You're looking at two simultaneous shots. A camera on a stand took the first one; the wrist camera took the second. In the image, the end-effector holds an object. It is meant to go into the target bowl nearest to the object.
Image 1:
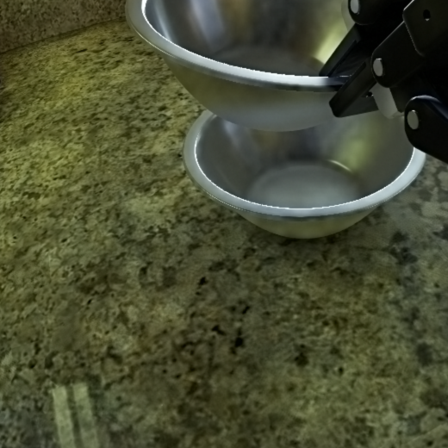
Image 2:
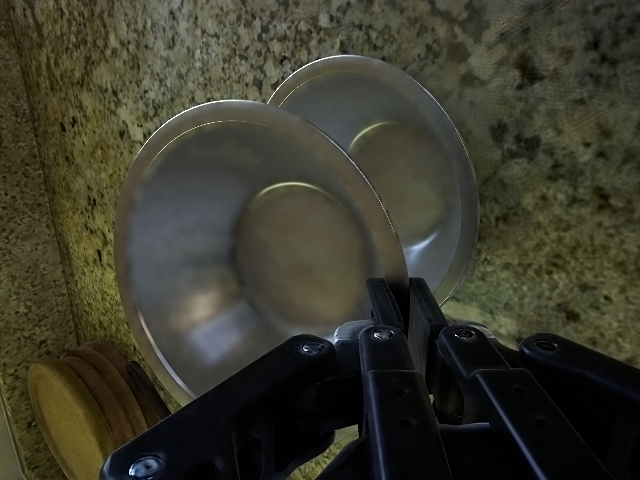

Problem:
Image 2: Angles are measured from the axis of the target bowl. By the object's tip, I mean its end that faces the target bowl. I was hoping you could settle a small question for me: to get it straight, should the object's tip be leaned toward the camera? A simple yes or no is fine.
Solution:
Yes

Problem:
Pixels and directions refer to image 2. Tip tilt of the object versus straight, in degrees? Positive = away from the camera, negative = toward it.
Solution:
+13°

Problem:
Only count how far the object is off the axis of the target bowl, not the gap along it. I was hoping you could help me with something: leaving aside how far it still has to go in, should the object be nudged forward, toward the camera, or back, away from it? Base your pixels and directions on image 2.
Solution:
forward

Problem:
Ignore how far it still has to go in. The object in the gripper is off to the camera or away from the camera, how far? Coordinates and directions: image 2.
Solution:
Away from the camera, 9.7 mm.

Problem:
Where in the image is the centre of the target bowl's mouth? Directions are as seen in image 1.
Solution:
(304, 133)

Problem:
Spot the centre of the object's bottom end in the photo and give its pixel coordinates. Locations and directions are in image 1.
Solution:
(267, 87)

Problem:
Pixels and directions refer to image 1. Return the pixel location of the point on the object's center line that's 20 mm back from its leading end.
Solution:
(273, 53)

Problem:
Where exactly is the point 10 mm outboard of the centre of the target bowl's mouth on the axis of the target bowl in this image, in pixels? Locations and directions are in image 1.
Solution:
(303, 118)

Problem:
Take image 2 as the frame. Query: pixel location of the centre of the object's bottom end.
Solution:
(300, 258)

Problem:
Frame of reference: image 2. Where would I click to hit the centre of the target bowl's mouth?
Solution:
(344, 202)

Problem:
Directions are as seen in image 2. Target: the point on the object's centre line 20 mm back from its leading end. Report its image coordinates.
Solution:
(276, 268)

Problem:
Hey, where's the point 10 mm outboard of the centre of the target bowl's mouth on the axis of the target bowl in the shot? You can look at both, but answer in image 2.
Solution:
(332, 206)

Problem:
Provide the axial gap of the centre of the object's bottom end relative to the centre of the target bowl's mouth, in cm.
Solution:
3.43

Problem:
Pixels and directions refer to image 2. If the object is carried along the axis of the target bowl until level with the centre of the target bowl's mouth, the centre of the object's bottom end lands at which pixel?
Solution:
(343, 238)

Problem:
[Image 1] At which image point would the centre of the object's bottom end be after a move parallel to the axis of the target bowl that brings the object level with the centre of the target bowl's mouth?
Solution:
(271, 141)
